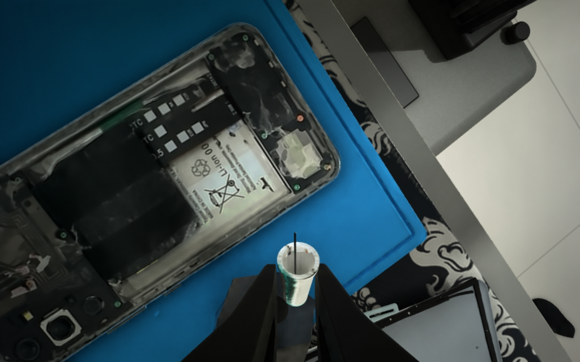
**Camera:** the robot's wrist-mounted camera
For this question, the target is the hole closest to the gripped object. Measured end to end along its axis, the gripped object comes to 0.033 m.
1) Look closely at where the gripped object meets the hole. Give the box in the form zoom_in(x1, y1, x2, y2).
zoom_in(200, 190, 370, 360)
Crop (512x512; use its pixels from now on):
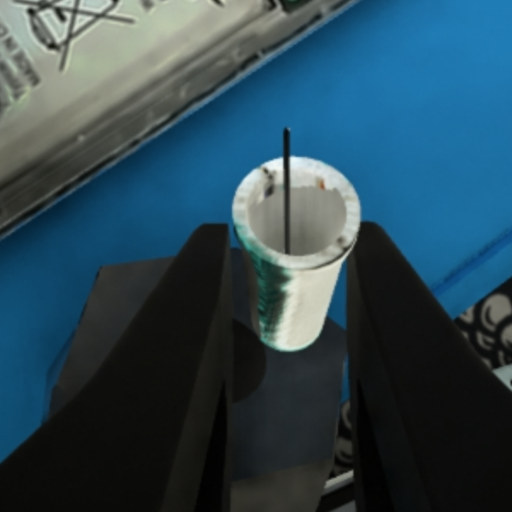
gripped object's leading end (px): [287, 320]
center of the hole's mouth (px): [210, 356]
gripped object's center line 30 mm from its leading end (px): [298, 157]
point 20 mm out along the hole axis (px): [245, 223]
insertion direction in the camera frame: [-0.20, 0.83, 0.52]
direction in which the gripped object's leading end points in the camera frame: [-0.02, 0.69, 0.72]
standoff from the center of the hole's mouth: 7 mm
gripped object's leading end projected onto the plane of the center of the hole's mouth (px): [273, 363]
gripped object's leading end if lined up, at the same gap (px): [221, 312]
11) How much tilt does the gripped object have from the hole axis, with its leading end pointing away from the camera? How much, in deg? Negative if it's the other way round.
17
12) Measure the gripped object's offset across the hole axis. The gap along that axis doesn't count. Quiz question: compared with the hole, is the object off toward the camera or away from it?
Away from it
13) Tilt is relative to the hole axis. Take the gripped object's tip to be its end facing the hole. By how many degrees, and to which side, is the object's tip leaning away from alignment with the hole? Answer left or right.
7 degrees, right
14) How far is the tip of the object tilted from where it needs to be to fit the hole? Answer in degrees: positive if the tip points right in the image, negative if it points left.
+7°
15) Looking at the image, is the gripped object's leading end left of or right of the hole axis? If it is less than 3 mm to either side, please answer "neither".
right
